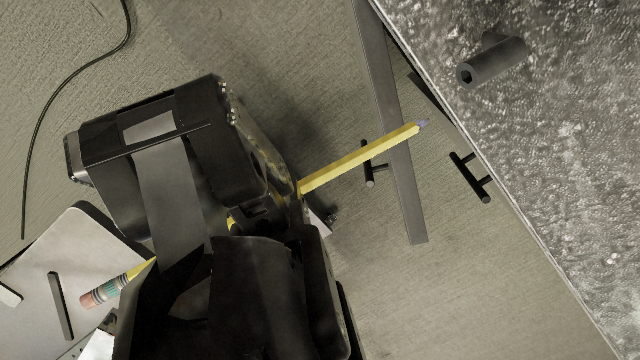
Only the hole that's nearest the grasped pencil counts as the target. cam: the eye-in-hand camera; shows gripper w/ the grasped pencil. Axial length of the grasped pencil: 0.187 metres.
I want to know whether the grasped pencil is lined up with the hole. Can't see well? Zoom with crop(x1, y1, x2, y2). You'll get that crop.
crop(360, 40, 490, 170)
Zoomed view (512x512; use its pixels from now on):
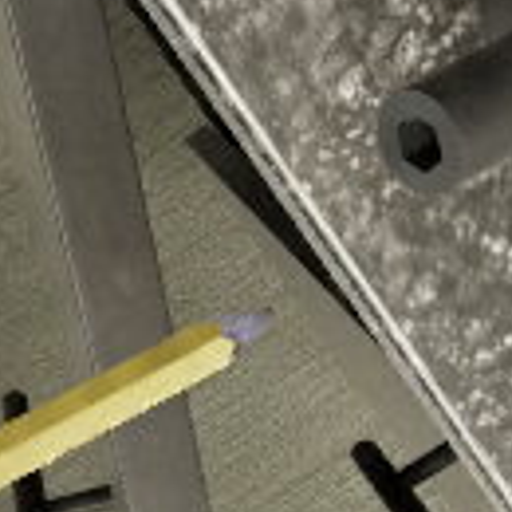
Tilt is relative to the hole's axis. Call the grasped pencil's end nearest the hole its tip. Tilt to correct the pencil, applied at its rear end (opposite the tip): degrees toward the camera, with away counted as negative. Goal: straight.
-5°
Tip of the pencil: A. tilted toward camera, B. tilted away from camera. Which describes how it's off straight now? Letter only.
B
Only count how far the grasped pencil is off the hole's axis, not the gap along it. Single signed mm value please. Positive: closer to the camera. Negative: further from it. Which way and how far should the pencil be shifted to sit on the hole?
3.6
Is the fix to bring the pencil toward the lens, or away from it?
Toward the lens, 3.6 mm.
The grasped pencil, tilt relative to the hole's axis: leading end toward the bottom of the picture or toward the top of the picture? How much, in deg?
1° down
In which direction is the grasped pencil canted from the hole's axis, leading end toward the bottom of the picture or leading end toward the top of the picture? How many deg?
1° down
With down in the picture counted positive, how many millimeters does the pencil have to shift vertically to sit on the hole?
-10.9 mm
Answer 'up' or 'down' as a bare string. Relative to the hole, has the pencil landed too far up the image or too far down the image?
down
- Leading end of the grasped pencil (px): [271, 313]
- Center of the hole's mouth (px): [418, 144]
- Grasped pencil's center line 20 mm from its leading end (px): [161, 371]
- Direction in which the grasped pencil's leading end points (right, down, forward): [0.85, -0.45, 0.28]
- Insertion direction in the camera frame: [0.86, -0.48, 0.18]
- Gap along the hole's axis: 31.0 mm
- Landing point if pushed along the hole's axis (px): [439, 218]
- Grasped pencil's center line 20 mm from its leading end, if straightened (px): [157, 377]
